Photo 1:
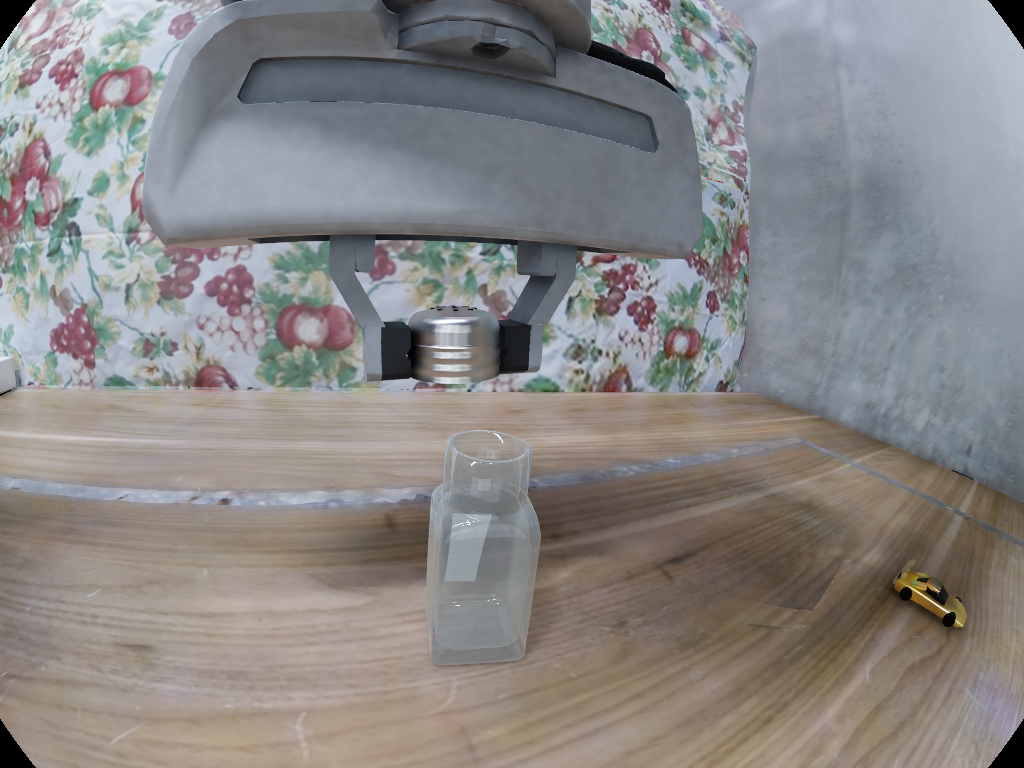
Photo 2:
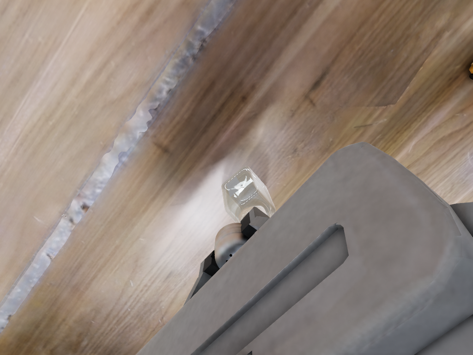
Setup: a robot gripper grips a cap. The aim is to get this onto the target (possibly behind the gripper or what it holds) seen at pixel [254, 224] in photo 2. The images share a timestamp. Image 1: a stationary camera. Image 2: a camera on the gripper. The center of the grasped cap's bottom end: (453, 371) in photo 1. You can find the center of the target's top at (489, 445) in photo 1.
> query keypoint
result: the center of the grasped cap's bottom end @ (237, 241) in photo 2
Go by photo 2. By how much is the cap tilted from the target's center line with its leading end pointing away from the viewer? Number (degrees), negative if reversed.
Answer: -3

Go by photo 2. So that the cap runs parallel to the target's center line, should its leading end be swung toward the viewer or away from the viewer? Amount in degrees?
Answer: 3 degrees away

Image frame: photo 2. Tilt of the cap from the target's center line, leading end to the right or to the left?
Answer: Right

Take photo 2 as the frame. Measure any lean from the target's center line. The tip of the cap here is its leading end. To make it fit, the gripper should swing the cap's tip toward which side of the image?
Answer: Left

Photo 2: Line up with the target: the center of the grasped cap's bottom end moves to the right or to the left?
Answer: Right

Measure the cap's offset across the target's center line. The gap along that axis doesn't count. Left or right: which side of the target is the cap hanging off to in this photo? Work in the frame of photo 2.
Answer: left

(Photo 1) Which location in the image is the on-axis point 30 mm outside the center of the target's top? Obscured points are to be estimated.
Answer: (497, 359)

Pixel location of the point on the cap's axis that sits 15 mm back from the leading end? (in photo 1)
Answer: (453, 328)

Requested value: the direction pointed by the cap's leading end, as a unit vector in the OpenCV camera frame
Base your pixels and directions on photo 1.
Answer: [-0.03, 0.96, 0.26]

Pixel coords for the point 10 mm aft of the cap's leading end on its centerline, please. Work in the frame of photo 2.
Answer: (237, 250)

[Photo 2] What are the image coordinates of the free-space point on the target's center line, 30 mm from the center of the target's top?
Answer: (260, 245)

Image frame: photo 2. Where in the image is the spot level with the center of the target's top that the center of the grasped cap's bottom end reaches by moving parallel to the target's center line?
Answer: (235, 226)

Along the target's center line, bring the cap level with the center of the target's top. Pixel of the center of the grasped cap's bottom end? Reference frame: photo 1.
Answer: (448, 433)

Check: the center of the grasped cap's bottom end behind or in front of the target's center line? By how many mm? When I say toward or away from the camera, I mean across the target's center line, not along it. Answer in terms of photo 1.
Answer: 7.8 mm behind
